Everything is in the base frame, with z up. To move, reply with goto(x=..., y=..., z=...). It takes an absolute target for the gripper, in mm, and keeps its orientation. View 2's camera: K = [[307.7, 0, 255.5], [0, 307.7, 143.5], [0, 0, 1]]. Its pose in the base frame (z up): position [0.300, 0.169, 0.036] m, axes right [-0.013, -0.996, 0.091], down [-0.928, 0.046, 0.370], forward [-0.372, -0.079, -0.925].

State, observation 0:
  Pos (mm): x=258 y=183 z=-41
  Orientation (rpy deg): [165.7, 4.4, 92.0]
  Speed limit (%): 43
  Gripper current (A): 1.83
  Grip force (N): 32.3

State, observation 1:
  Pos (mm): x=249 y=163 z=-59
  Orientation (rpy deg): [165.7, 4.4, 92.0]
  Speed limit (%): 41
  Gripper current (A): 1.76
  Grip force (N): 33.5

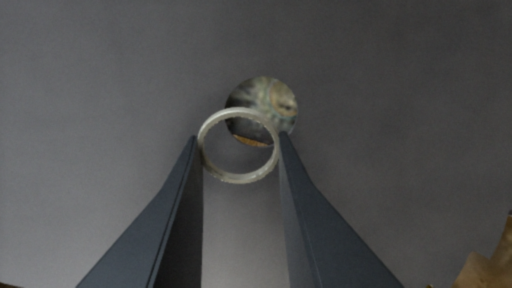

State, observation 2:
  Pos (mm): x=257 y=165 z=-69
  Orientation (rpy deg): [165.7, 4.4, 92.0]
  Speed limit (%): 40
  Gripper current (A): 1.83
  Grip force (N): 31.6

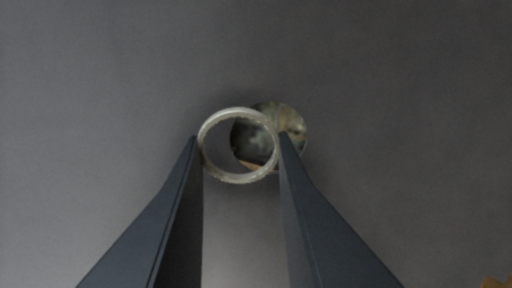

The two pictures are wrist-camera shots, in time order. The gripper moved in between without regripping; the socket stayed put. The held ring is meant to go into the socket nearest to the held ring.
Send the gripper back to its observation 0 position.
goto(x=258, y=183, z=-41)
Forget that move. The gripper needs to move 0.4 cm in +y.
goto(x=257, y=169, z=-69)
